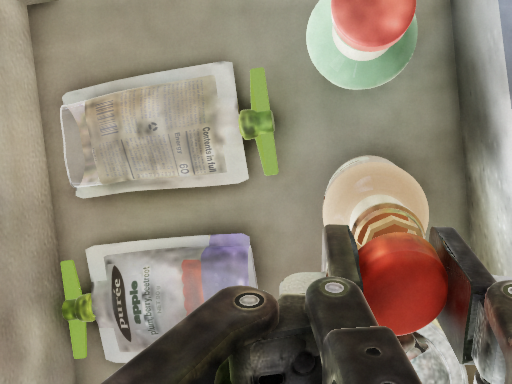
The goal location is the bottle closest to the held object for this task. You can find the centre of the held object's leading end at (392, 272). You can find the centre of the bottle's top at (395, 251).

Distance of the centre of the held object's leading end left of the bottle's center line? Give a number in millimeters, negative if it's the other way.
3.7
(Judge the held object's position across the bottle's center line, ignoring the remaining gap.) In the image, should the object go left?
No
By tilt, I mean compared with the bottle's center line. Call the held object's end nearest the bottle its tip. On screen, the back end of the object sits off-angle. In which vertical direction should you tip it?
Up
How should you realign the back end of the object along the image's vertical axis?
Tilt it up
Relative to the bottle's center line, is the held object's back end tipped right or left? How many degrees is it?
right, 7°
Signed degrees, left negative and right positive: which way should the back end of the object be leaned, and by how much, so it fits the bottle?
-7°
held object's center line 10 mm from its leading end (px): (400, 289)
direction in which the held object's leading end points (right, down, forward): [0.01, -0.31, 0.95]
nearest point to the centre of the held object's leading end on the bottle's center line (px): (406, 272)
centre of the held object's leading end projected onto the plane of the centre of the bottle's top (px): (383, 252)
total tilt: 14°
